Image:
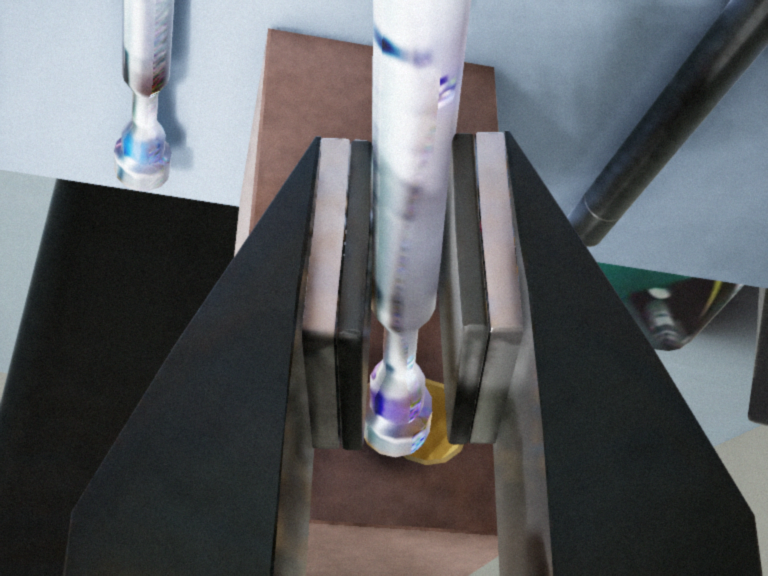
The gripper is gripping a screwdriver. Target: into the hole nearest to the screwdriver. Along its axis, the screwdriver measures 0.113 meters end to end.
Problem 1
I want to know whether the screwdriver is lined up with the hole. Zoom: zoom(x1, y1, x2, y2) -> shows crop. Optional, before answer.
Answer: zoom(240, 200, 560, 520)
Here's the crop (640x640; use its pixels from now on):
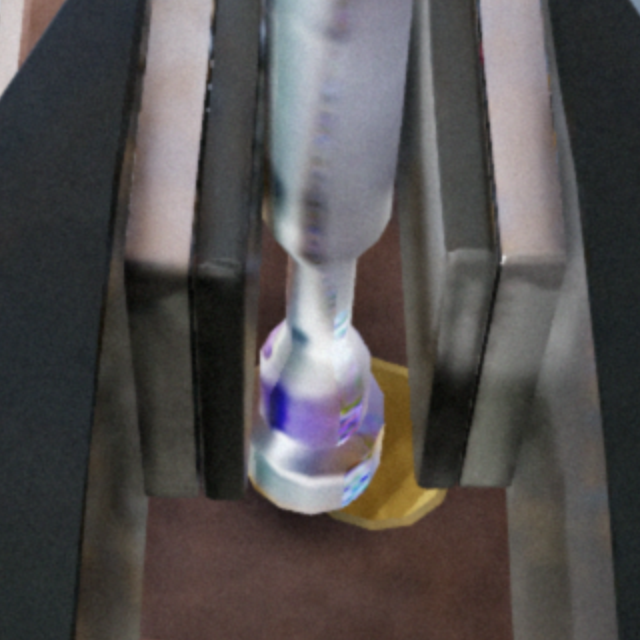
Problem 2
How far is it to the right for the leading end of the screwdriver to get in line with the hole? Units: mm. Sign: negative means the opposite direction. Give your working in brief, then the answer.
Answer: Leading end at (310, 448), hole at (370, 440)
Gap along the axis ≈ 4.2 mm
Pushed straight in, it lands at (297, 467)
Its miss has a component of 73.9 px to the left
Scale that way ≈ 12.5 px/mm
Offset = 73.9 / 12.5 = 5.9 mm
Answer: 5.9
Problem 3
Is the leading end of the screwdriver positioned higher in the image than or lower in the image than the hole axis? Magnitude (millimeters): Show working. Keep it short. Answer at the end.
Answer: Leading end at (310, 448), hole at (370, 440)
Gap along the axis ≈ 4.2 mm
Pushed straight in, it lands at (297, 467)
Its miss has a component of 32.8 px toward the bottom of the picture
Scale that way ≈ 12.2 px/mm
Offset = 32.8 / 12.2 = 2.7 mm
Answer: lower, 2.7 mm
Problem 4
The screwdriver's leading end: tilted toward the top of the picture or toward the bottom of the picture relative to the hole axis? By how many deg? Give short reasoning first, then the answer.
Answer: Leading end at (310, 448)
50 mm back along its center line: (331, 40)
If it were straight, that would be at (540, 116)
The difference has a component of 64.7 px toward the top of the picture
At about 16.36 px/mm, that's 64.7 / 16.36 = 4.0 mm
Its rear end leans asin(4.0 / 50) = 5° that way, so its leading end points toward the bottom of the picture
Answer: down, 5°
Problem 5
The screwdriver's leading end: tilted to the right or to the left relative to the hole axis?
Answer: right
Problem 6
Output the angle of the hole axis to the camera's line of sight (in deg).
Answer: 26°
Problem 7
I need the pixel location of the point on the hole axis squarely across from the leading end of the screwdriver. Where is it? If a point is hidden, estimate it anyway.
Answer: (385, 421)
